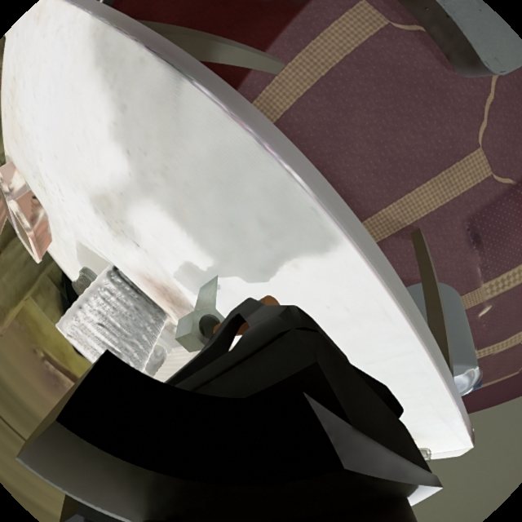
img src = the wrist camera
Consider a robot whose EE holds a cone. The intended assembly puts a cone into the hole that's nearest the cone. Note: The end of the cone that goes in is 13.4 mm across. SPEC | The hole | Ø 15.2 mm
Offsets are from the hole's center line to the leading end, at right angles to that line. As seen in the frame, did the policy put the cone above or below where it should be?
Below
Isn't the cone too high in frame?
No
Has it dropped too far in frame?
Yes
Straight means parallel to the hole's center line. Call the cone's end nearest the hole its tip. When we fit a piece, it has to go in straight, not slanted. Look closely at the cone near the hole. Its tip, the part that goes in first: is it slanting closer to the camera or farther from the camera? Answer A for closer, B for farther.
A
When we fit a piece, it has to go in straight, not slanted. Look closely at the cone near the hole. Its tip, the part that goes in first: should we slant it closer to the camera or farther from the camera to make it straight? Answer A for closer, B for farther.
B
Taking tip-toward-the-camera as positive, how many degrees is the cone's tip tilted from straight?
15 degrees
